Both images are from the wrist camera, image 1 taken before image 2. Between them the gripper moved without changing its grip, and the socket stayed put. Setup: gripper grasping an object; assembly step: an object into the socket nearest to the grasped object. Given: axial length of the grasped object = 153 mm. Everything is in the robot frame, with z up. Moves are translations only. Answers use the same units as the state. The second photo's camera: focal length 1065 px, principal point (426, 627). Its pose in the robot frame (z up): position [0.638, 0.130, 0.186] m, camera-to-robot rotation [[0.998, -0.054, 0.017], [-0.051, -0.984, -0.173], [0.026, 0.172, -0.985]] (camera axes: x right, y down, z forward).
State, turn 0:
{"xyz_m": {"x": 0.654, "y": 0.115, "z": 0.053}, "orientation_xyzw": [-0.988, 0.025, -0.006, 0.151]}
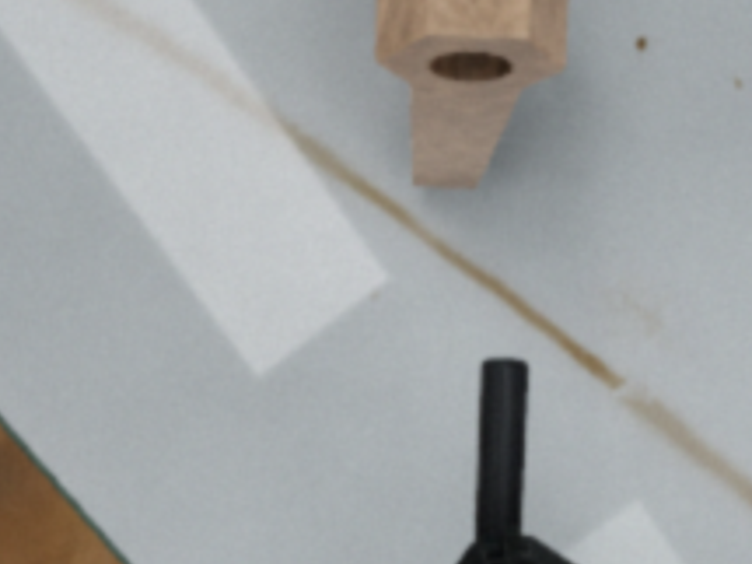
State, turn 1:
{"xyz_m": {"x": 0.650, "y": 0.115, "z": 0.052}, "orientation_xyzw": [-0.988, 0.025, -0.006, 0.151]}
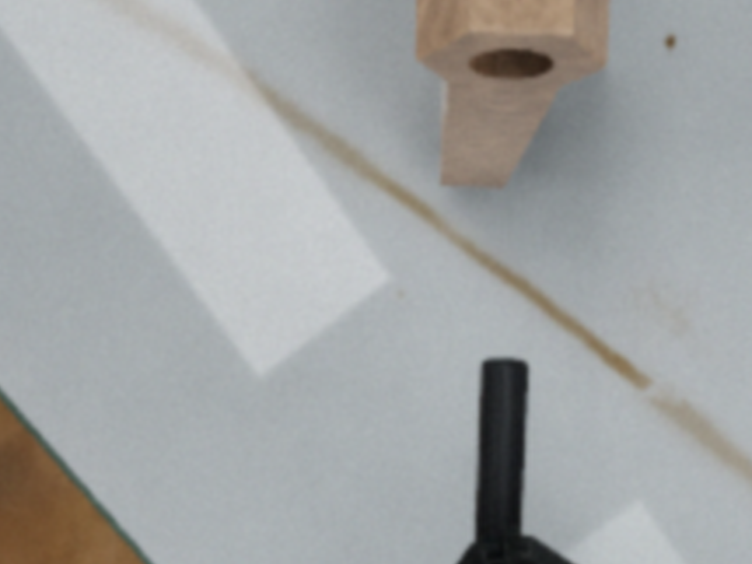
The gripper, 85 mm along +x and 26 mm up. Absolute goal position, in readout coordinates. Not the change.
{"x": 0.735, "y": 0.115, "z": 0.078}
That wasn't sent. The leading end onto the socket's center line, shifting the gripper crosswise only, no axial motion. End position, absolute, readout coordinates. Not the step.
{"x": 0.649, "y": 0.115, "z": 0.054}
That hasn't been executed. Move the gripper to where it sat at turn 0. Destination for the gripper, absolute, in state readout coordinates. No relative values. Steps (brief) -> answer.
Now at {"x": 0.650, "y": 0.115, "z": 0.052}
Move by {"x": 0.004, "y": 0.000, "z": 0.001}
x: 0.650 + 0.004 = 0.654
y: 0.115 + 0.000 = 0.115
z: 0.052 + 0.001 = 0.053
Final answer: {"x": 0.654, "y": 0.115, "z": 0.053}
